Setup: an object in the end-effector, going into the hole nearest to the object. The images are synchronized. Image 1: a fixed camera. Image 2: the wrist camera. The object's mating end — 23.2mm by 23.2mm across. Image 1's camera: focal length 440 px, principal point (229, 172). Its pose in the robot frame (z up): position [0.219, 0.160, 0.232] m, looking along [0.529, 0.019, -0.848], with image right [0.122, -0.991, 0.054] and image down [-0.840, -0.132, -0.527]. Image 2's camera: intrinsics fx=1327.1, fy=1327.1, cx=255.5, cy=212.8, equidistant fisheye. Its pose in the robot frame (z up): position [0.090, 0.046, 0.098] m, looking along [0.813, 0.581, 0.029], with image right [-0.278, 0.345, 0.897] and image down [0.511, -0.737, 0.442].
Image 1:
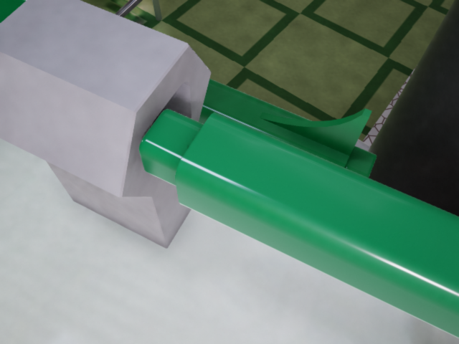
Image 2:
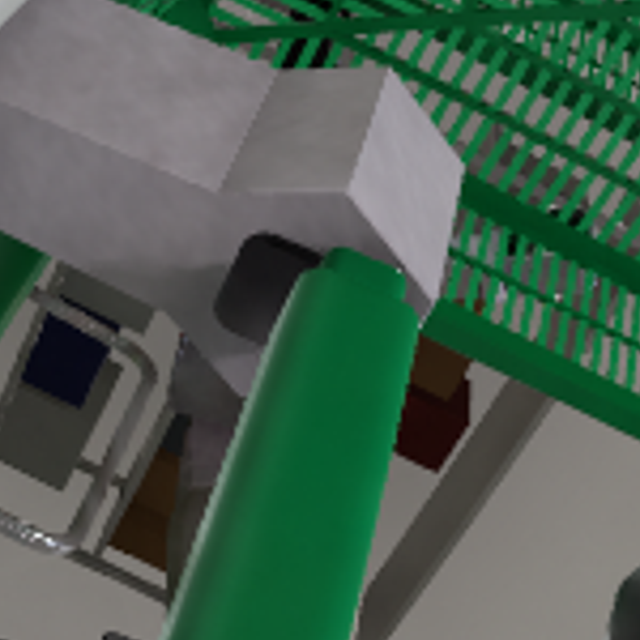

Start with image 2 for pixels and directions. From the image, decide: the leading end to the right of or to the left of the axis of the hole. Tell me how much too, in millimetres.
11.1 mm right
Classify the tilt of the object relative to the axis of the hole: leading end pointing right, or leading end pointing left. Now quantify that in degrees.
0°
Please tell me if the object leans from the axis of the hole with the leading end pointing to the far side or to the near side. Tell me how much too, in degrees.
0°
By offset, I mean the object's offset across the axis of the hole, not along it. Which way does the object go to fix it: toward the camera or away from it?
Away from the camera, 9.7 mm.
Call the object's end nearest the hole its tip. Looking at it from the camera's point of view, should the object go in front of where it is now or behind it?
behind
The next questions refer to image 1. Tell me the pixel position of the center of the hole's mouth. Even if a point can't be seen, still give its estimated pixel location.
(170, 128)
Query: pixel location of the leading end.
(155, 139)
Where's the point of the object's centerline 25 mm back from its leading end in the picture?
(232, 174)
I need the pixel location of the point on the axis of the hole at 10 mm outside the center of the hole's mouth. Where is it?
(197, 141)
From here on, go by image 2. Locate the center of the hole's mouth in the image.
(289, 301)
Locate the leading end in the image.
(356, 288)
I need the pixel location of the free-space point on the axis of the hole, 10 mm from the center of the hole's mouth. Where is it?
(278, 332)
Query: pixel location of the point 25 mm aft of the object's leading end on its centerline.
(332, 371)
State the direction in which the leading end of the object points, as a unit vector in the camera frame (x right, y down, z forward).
[0.22, -0.52, 0.82]
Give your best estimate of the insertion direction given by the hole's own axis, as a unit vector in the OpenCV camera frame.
[0.23, -0.52, 0.82]
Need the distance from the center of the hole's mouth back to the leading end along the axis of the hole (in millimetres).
2.3
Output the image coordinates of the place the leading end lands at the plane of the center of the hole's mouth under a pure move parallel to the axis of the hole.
(358, 281)
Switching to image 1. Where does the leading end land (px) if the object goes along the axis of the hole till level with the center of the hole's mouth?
(148, 136)
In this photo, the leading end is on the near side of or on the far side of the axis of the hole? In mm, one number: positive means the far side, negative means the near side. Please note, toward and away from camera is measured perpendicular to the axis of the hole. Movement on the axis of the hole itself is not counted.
-13.8
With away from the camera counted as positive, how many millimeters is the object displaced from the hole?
-13.8 mm
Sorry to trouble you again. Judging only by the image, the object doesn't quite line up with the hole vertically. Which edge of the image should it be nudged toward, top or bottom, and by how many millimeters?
Top, 5.0 mm
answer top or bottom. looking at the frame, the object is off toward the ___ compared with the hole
bottom
